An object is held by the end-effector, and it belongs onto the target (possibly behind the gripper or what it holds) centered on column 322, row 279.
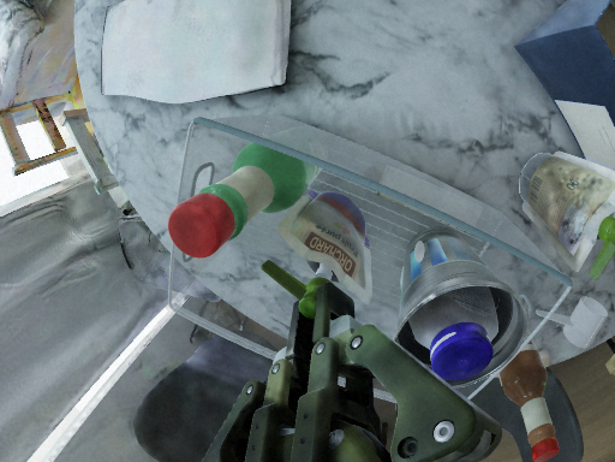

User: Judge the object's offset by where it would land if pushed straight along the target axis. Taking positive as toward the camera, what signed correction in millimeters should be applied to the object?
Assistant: -3.4 mm
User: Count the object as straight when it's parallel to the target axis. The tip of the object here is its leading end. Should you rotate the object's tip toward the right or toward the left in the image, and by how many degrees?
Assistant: Toward the left, 8°
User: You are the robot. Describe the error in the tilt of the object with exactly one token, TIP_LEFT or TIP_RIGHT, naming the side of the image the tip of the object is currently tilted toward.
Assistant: TIP_RIGHT
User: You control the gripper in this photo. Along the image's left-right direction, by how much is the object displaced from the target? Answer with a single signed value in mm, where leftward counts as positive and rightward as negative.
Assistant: -2.0 mm
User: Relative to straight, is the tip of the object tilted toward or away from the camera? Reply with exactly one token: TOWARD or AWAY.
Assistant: AWAY
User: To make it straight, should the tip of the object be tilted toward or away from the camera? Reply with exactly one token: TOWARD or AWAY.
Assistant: TOWARD
